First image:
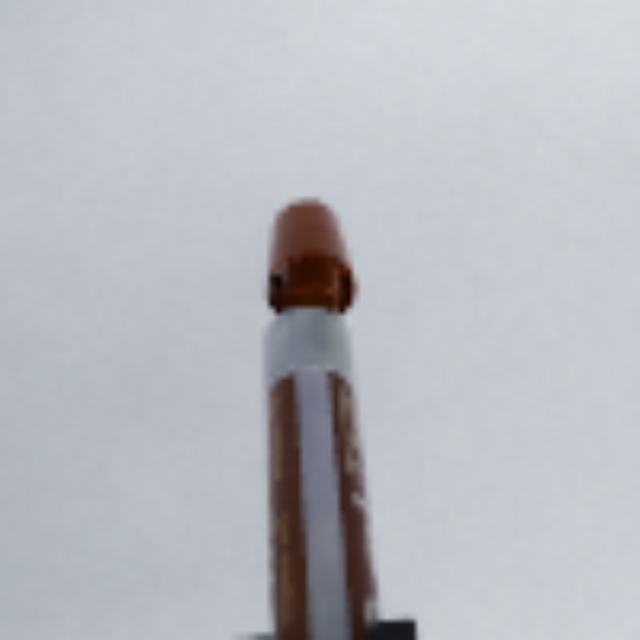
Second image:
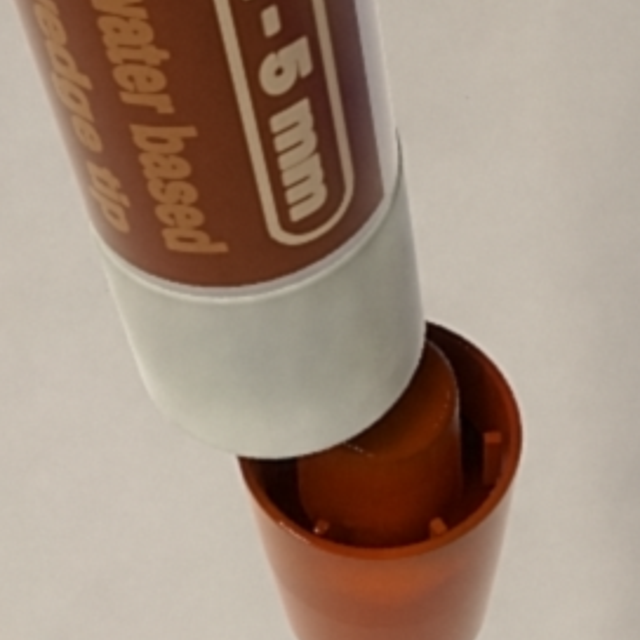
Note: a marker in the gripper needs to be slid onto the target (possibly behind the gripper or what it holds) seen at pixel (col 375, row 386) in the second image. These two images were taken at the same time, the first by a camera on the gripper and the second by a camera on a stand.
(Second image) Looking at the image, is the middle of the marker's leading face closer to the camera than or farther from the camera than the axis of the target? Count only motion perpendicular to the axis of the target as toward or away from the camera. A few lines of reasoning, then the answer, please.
The second image: leading end at (280, 336), target at (375, 386)
The first image: leading end at (307, 340), target at (312, 306)
Let g be the gap along the axis, d the offset away from the second image's camera, and s the offset to the right in the second image
s ≈ -5.5 mm
In the second image it looks 3.3 mm out along the axis: 0.53 g + 0.85 d + 0.04 s = 3.3
In the first image it looks -1.8 mm across the axis (right is positive): -1.0 d - 0.05 s = -1.8
Solving: g = 3.3 mm, d = 2.1 mm
Answer: farther
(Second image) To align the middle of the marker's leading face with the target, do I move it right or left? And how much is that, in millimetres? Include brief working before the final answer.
Leading end at (280, 336), target at (375, 386)
Gap along the axis ≈ 3.3 mm
Pushed straight on, it lands at (283, 366)
Its miss has a component of 89.3 px left
Scale that way ≈ 16.26 px/mm
Offset = 89.3 / 16.26 = 5.5 mm
Answer: right, 5.5 mm
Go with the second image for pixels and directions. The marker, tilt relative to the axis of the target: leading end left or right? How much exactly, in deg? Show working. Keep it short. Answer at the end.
Leading end at (280, 336)
20 mm back along its center line: (229, 126)
If it were straight, that would be at (256, 127)
The difference has a component of 27.1 px left
At about 18.99 px/mm, that's 27.1 / 18.99 = 1.4 mm
Its back end leans asin(1.4 / 20) = 4° that way, so its leading end points right
Answer: right, 4°
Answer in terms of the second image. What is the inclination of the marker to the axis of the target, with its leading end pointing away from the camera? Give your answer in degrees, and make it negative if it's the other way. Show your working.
Leading end at (280, 336)
20 mm back along its center line: (229, 126)
If it were straight, that would be at (256, 127)
The difference has a component of 4.1 px farther from the camera
At about 14.7 px/mm, that's 4.1 / 14.7 = 0.3 mm
Its back end leans asin(0.3 / 20) = 1° that way, so its leading end points closer to the camera
Answer: -1
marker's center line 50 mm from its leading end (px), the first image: (321, 544)
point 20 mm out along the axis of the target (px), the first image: (318, 371)
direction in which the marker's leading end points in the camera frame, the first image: [-0.08, -0.66, 0.74]
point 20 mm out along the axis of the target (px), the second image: (365, 187)
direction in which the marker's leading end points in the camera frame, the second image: [0.20, 0.55, 0.81]
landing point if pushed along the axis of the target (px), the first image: (306, 329)
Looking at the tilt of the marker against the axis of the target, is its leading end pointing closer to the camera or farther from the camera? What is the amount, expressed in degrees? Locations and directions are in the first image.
closer, 4°
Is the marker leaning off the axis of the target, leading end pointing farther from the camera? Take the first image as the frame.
no
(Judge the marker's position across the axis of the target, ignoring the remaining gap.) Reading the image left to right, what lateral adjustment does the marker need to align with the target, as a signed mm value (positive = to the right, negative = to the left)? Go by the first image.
+1.7 mm
